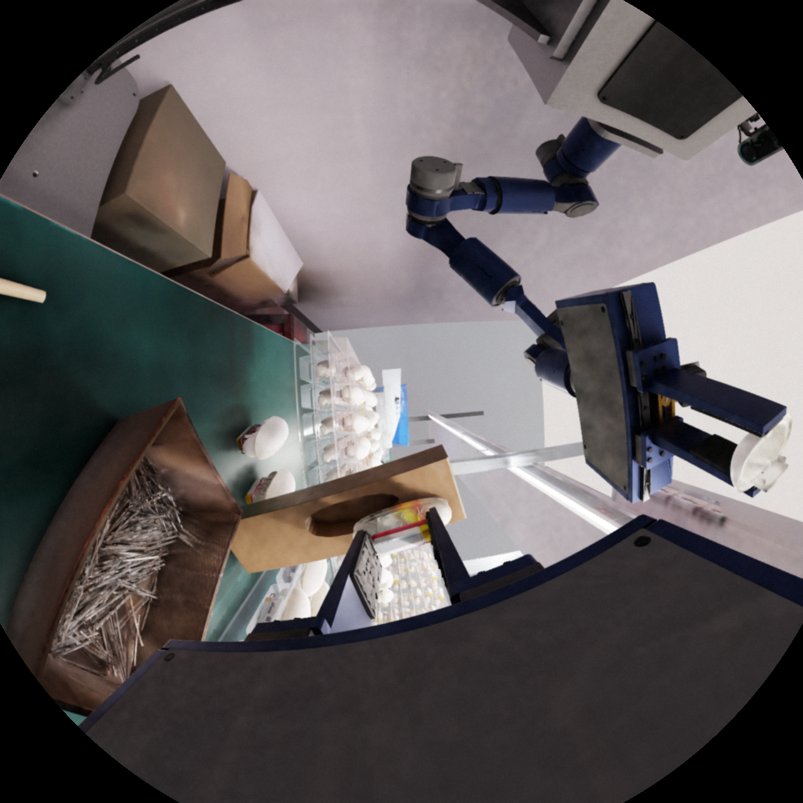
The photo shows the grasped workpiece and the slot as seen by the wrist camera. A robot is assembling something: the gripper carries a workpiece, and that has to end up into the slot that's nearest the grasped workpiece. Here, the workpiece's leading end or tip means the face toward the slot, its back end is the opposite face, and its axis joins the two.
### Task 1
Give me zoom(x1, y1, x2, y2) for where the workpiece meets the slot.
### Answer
zoom(240, 420, 520, 700)
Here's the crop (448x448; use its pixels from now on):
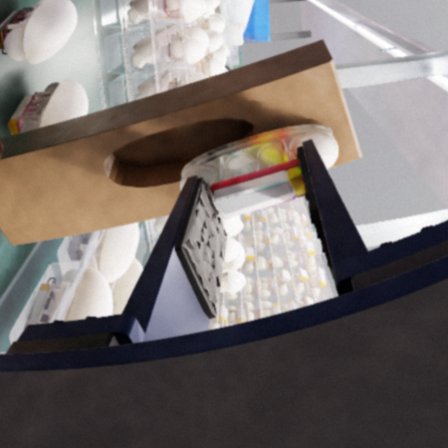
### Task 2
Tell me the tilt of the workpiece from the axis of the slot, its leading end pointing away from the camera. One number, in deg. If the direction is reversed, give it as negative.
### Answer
-1
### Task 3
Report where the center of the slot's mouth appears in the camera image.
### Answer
(178, 155)
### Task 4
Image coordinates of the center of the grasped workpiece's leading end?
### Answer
(257, 159)
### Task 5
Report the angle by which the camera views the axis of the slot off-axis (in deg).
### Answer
35°
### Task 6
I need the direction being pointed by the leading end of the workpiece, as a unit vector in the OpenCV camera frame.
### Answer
[-0.07, -0.26, 0.96]
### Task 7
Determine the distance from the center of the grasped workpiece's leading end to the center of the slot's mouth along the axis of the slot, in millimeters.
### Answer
3.1 mm
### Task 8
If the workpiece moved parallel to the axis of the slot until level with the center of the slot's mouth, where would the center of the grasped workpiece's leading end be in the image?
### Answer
(256, 154)
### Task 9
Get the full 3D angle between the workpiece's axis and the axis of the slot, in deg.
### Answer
1°
